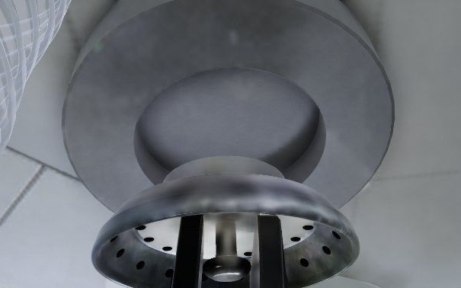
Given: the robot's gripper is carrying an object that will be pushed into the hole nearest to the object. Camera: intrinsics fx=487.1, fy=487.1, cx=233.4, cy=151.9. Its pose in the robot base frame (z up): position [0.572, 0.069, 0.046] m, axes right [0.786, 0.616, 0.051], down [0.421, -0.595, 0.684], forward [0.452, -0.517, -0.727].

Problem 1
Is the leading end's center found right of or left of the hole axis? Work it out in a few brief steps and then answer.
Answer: Leading end at [224, 186], hole at [230, 147]
Gap along the axis ≈ 27.5 mm
Pushed straight in, it lands at [221, 131]
Its miss has a component of 7.9 px left
Scale that way ≈ 2.67 px/mm
Offset = 7.9 / 2.67 = 3.0 mm
=> left

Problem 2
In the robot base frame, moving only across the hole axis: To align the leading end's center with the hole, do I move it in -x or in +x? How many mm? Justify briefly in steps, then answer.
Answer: Move right ≈ 3.0 mm, along [0.77, 0.64, 0.00]
Move away from the camera ≈ 8.4 mm, along [0.64, -0.77, 0.00]
x: 3.0 × 0.77 + 8.4 × 0.64 = 7.7 mm
=> 7.7 mm +x

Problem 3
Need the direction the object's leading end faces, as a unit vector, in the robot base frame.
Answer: [-0.16, 0.22, -0.96]

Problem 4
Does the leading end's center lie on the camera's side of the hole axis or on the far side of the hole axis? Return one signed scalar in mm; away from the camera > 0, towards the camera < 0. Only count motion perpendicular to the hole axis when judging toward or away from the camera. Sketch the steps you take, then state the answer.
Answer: Leading end at [224, 186], hole at [230, 147]
Gap along the axis ≈ 27.5 mm
Pushed straight in, it lands at [221, 131]
Its miss has a component of 16.6 px towards the camera
Scale that way ≈ 1.99 px/mm
Offset = 16.6 / 1.99 = 8.3 mm
=> -8.3

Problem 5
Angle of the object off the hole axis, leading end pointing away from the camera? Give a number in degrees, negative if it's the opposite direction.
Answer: -16

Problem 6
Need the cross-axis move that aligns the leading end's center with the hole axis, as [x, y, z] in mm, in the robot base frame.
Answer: [7.7, -4.5, 0.0]

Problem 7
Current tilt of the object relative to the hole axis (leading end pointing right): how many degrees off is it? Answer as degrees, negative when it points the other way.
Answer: +1

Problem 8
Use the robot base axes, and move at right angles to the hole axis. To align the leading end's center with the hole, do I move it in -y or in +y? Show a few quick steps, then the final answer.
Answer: Move right ≈ 3.0 mm, along [0.77, 0.64, 0.00]
Move away from the camera ≈ 8.4 mm, along [0.64, -0.77, 0.00]
y: 3.0 × 0.64 + 8.4 × -0.77 = -4.5 mm
=> -y

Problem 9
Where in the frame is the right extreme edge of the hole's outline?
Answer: [325, 142]

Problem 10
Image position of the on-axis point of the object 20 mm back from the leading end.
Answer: [226, 244]

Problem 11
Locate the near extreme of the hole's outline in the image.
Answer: [226, 66]

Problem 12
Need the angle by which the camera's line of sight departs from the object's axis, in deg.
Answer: 63

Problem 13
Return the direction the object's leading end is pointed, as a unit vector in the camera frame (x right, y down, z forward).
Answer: [-0.04, -0.85, 0.52]

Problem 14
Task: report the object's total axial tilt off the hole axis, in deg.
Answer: 16
